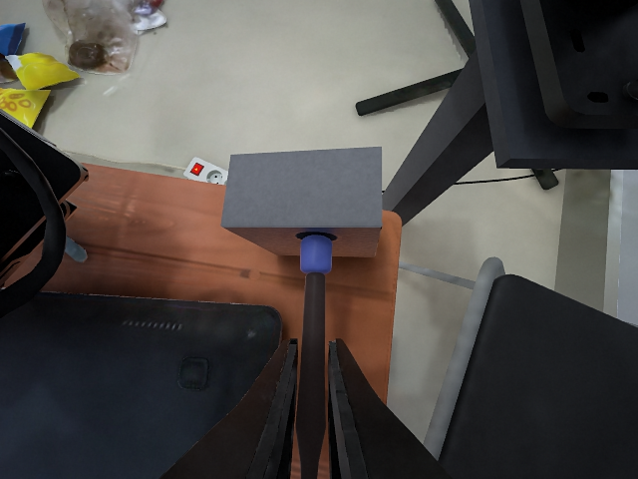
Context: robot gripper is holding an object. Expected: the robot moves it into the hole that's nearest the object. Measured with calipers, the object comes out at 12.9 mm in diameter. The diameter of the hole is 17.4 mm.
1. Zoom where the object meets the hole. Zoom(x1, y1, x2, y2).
zoom(250, 200, 380, 330)
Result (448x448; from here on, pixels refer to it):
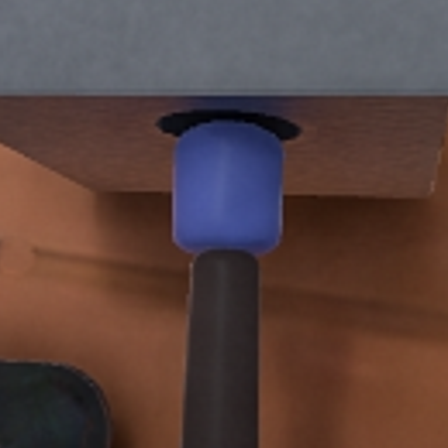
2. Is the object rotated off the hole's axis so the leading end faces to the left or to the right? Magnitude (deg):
left, 1 deg
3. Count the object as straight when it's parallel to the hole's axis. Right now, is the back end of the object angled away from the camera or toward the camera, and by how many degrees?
Toward the camera, 5 degrees
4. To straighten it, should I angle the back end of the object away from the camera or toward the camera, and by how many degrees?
Away from the camera, 5 degrees
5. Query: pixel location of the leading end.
(230, 132)
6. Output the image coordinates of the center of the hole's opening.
(228, 128)
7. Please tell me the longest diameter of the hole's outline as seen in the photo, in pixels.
146 px
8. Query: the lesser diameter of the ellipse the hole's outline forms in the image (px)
34 px
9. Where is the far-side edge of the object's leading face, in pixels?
(229, 147)
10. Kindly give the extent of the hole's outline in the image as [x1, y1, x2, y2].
[156, 109, 301, 144]
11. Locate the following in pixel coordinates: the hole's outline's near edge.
(229, 110)
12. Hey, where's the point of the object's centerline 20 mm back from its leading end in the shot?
(224, 299)
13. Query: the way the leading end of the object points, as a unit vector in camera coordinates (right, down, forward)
[0.03, -0.95, 0.30]
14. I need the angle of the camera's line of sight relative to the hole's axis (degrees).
77 deg
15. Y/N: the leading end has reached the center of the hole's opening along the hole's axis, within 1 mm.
yes
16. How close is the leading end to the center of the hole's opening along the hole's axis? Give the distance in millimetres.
0.3 mm
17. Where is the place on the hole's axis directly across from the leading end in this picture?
(228, 131)
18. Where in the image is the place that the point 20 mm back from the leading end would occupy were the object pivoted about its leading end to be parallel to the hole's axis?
(220, 300)
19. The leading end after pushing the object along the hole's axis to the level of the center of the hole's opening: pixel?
(230, 129)
